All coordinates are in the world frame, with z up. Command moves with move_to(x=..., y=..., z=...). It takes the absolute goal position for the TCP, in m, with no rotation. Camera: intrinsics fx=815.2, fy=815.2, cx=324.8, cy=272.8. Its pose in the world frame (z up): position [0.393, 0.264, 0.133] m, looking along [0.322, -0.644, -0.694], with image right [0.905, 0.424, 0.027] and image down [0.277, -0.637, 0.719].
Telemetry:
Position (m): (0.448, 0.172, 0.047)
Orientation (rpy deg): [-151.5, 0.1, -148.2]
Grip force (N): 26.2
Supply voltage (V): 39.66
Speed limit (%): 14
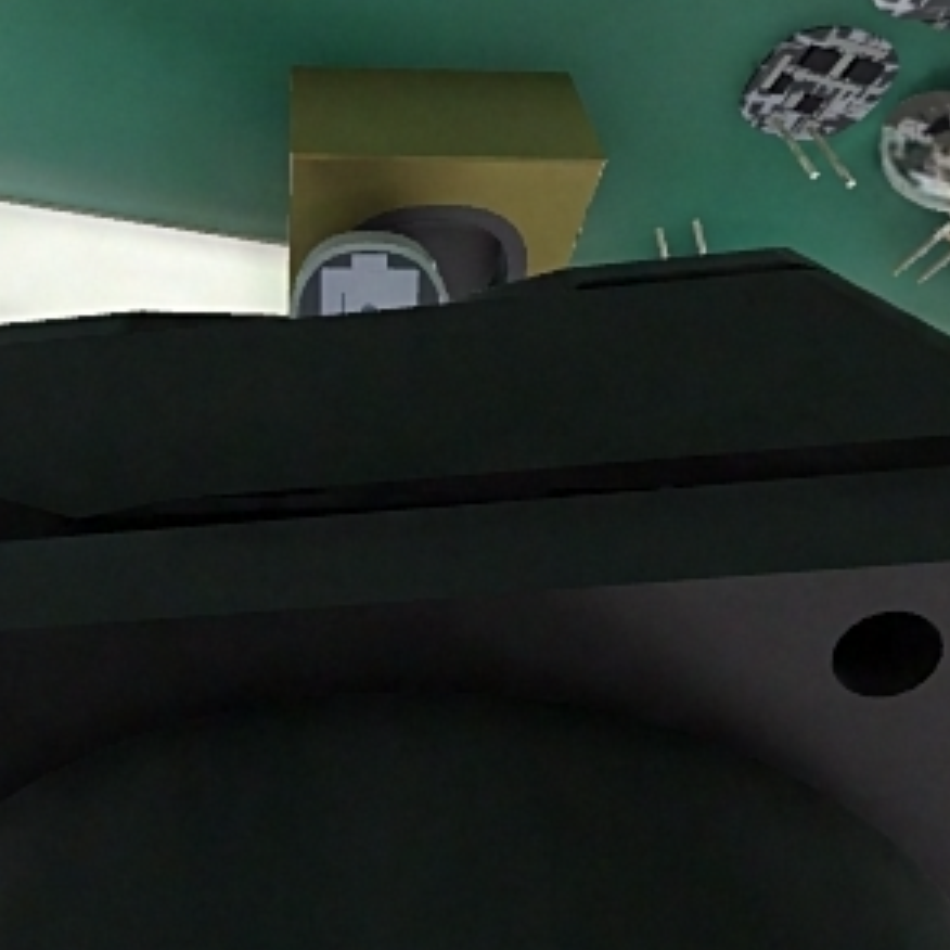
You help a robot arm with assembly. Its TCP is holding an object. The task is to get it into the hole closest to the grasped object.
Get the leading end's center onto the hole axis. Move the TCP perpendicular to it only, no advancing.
move_to(x=0.460, y=0.173, z=0.047)
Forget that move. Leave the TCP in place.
move_to(x=0.448, y=0.172, z=0.047)
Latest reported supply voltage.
39.66 V
